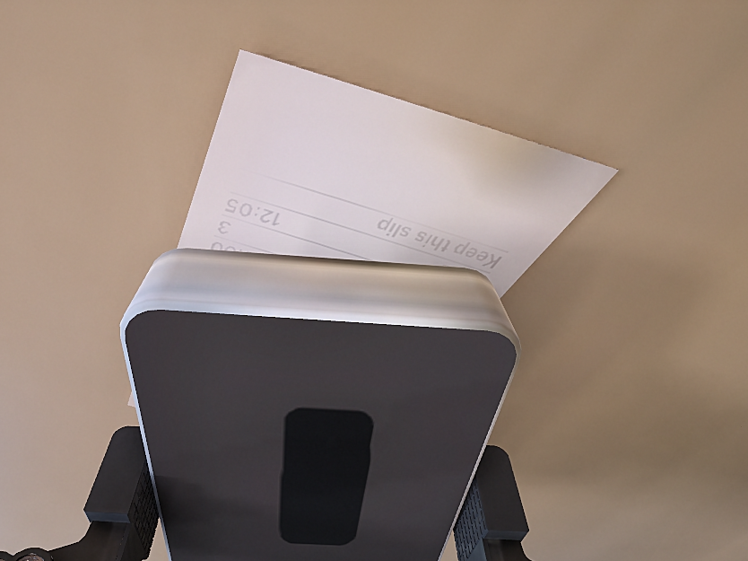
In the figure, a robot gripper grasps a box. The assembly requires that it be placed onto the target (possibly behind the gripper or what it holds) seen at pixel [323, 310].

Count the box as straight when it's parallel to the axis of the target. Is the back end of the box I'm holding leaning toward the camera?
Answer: Yes.
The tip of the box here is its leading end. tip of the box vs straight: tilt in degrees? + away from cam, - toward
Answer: +2°
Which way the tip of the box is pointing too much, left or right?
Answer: It points too much to the left.
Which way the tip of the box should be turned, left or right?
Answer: It should be turned to the right.
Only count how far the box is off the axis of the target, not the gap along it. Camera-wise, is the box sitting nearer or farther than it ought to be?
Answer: farther
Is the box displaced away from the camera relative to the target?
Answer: Yes
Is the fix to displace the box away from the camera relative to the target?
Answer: No
